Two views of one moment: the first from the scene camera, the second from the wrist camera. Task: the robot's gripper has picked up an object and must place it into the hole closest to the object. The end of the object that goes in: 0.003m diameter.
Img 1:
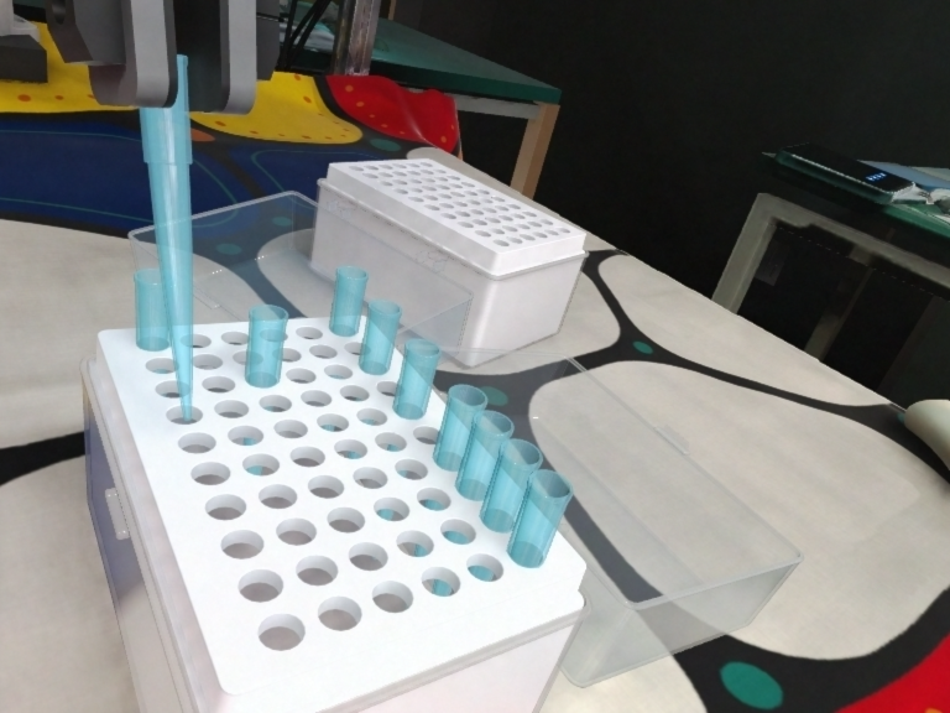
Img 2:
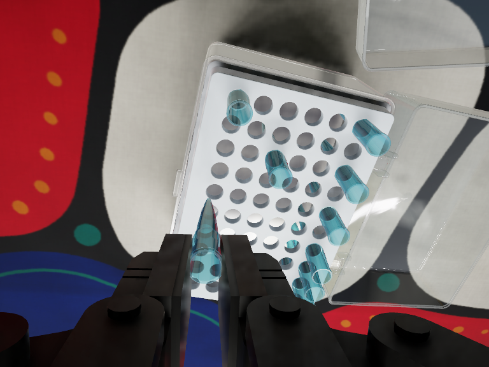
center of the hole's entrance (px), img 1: [197, 441]
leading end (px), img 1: [187, 419]
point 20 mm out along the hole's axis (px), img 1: [203, 363]
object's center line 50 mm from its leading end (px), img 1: [169, 173]
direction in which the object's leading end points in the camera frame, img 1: [-0.05, 0.96, 0.29]
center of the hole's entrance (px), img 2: [214, 192]
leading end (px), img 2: [208, 199]
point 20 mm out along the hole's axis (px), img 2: [214, 216]
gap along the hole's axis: 7 mm
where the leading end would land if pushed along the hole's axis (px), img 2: [209, 191]
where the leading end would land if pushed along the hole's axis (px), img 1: [185, 444]
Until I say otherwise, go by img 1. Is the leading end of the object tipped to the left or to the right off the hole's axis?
right
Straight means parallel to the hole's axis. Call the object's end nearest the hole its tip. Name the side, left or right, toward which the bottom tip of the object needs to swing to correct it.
left
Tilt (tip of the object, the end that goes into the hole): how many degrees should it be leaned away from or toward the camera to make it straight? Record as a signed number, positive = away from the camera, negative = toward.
15°
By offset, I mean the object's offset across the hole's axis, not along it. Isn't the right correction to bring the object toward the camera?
No
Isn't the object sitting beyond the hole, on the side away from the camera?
No
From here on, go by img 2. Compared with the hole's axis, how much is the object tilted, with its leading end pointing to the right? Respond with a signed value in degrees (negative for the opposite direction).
0
